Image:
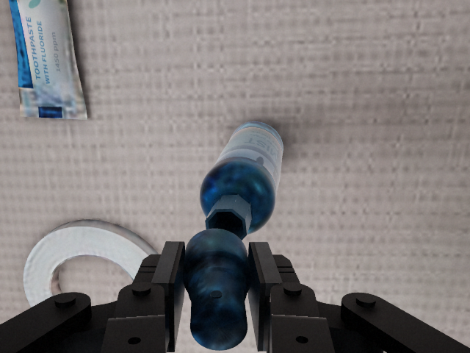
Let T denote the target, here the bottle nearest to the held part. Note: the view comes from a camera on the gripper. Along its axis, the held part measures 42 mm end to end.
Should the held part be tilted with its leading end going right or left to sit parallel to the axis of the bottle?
right
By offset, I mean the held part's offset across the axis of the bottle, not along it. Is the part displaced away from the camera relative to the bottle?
Yes
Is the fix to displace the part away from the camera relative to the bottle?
No
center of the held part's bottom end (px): (216, 254)
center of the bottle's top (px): (225, 228)
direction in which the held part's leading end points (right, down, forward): [-0.03, -0.35, 0.94]
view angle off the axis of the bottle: 28 degrees
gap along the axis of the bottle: 19.1 mm
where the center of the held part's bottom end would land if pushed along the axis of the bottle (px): (224, 233)
